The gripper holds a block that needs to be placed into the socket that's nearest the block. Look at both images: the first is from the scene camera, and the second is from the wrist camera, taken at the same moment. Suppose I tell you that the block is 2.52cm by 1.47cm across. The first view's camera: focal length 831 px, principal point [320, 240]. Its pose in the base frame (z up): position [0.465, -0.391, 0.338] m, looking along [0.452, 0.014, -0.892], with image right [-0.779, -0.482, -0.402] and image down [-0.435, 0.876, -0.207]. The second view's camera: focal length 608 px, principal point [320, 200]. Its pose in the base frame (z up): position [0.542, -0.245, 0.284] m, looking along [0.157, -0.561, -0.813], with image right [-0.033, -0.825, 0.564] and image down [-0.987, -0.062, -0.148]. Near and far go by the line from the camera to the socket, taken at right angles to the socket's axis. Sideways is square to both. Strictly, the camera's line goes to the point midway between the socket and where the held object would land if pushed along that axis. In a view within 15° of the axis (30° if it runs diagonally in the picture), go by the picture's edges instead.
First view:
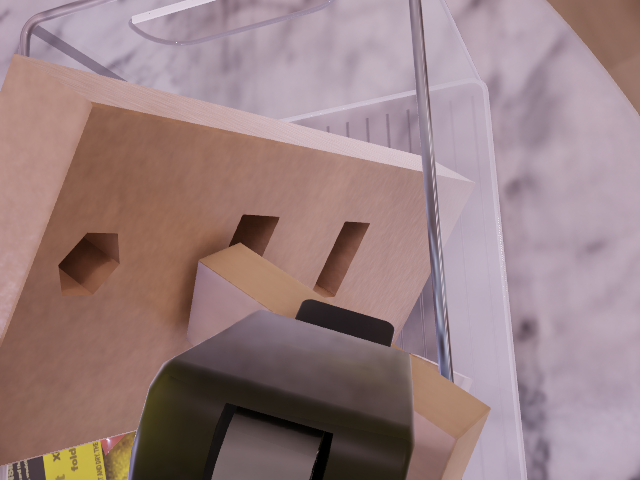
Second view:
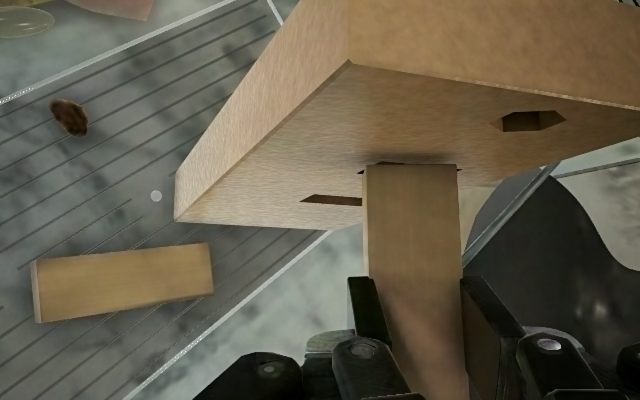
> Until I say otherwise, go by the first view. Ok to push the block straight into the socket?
Not yet. Twist the block 20° clockwise, as seen from its tail end. Move the block 10 mm toward the top of the picture and 8 mm away from the viewer. Then slide it straight in.
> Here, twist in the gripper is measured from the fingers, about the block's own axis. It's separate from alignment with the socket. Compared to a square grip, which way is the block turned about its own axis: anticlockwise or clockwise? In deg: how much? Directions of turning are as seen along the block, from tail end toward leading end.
1° anticlockwise
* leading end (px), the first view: [212, 291]
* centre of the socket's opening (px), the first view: [241, 262]
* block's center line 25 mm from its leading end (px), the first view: [284, 342]
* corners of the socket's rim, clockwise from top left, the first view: [242, 214], [280, 216], [239, 305], [200, 309]
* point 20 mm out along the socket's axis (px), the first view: [297, 299]
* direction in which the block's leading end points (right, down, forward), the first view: [-0.75, -0.47, 0.46]
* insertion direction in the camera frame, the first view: [-0.76, -0.47, 0.45]
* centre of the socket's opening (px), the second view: [408, 171]
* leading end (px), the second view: [407, 170]
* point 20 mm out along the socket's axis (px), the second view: [410, 235]
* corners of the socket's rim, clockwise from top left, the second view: [356, 173], [381, 161], [463, 169], [432, 180]
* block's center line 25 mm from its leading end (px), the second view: [410, 257]
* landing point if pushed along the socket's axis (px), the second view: [407, 161]
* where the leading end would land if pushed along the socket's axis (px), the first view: [205, 286]
